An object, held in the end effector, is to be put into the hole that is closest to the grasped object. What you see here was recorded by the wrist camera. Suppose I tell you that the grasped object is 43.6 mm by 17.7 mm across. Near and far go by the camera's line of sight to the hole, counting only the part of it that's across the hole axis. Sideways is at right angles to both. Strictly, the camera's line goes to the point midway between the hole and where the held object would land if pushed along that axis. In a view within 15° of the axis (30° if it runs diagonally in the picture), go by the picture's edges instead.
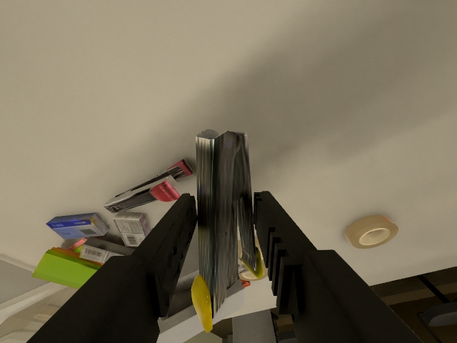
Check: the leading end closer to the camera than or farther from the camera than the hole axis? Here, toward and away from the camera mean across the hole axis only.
Closer

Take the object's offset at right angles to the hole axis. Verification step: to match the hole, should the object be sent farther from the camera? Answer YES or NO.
YES

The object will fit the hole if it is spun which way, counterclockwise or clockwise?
clockwise

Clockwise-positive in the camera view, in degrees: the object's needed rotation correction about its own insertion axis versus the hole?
15°

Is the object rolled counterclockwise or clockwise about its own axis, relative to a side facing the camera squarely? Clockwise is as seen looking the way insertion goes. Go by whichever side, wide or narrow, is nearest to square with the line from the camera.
Counterclockwise

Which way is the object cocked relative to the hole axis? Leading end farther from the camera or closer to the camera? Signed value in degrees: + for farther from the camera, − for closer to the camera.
-8

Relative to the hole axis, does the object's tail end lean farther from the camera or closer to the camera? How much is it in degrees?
Farther, 8 degrees
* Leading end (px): (230, 287)
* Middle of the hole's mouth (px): (194, 286)
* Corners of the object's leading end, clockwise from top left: (191, 300), (246, 256), (265, 276), (206, 336)
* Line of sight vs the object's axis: 29 degrees
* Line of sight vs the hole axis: 24 degrees
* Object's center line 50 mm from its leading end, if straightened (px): (226, 235)
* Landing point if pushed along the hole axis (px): (231, 297)
